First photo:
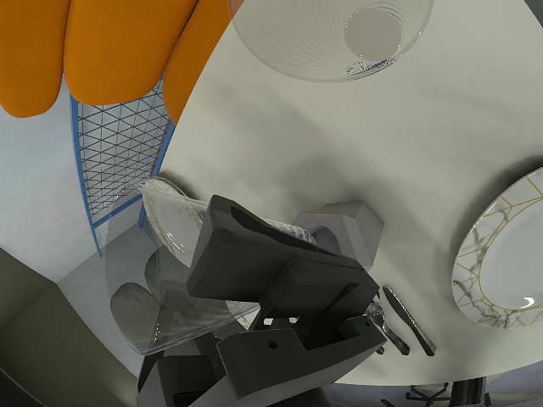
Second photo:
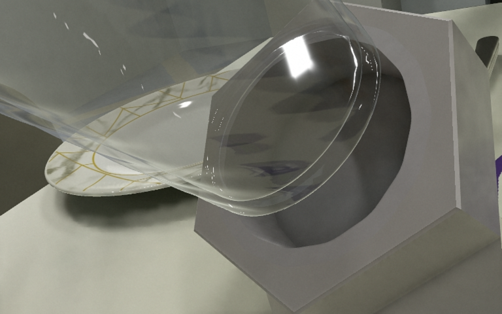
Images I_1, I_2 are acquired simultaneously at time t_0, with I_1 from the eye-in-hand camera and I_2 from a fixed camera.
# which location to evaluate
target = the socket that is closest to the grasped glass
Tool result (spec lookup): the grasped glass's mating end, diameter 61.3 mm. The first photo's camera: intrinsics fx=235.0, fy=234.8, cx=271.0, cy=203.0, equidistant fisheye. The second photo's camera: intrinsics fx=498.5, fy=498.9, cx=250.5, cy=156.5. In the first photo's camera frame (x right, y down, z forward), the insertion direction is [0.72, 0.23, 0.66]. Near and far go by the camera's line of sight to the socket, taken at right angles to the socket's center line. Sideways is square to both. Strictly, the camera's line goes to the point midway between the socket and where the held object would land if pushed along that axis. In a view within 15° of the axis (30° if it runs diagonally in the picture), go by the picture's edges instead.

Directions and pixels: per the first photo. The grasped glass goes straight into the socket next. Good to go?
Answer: Not yet. Tilt the grasped glass's rear end 7° up in the image and 10° away from the camera, pivoting on its leading end. Move the grasped glass 7.9 mm toward the camera. Then push it straight in.
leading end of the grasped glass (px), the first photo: (291, 257)
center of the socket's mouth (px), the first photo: (311, 257)
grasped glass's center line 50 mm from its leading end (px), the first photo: (256, 261)
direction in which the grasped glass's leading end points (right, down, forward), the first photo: [0.60, 0.12, 0.79]
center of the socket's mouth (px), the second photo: (305, 138)
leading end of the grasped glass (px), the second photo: (287, 116)
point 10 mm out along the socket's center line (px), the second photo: (285, 126)
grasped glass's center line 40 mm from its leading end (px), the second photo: (167, 23)
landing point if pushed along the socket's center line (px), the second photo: (326, 141)
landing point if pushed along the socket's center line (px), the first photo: (304, 258)
